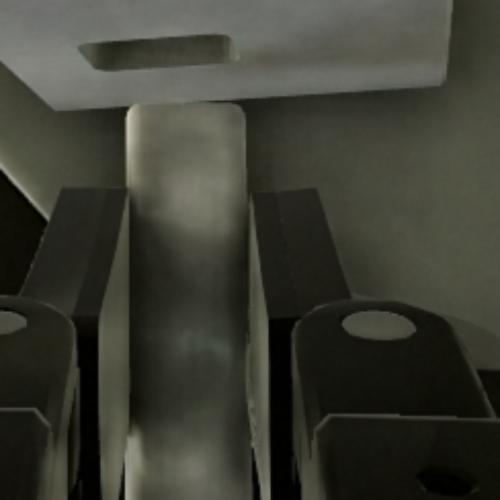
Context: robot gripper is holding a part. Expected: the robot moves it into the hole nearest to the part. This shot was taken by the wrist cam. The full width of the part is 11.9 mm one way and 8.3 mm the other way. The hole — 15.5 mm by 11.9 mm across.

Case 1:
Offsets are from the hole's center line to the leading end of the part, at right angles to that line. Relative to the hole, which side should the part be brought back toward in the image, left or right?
Left
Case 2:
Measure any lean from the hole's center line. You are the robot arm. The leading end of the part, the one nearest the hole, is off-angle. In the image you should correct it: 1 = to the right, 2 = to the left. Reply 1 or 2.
2
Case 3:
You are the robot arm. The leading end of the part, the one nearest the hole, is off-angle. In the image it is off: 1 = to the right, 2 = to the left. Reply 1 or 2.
1
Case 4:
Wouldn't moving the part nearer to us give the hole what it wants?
Yes
